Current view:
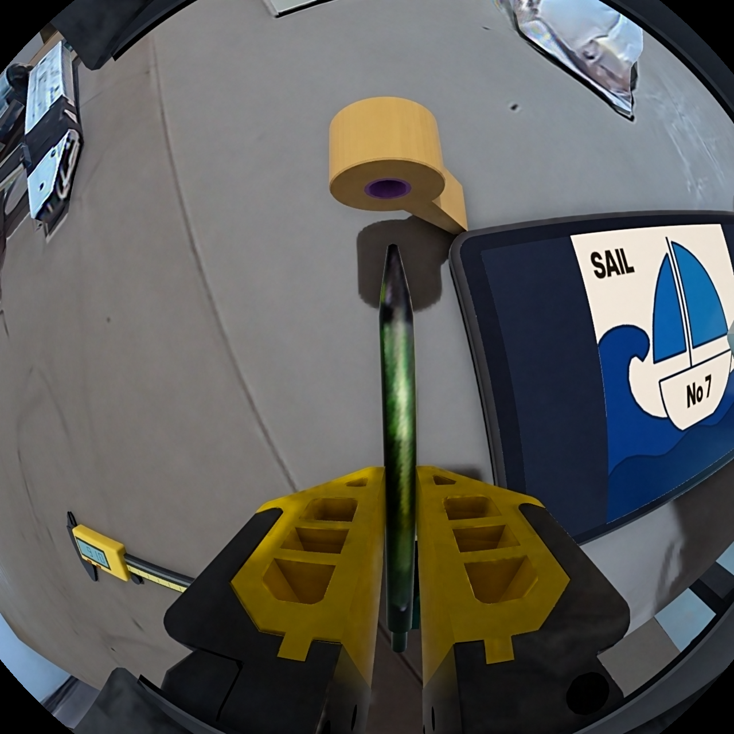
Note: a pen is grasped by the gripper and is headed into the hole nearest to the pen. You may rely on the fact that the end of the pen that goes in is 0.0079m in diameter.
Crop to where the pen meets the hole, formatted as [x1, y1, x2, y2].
[240, 110, 520, 390]
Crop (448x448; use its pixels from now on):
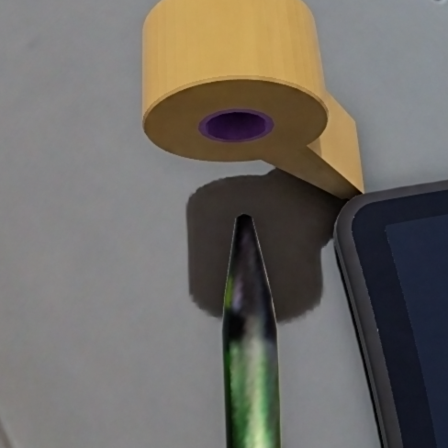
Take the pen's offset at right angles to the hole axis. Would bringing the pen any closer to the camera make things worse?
Yes
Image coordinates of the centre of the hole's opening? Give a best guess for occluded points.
(236, 126)
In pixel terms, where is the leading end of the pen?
(243, 212)
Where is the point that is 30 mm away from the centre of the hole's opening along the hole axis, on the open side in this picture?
(244, 276)
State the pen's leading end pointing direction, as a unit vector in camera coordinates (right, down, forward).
[-0.04, -1.00, -0.06]
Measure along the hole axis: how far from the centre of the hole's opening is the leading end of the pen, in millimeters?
19.0 mm
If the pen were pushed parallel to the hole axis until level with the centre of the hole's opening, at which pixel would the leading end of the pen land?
(237, 119)
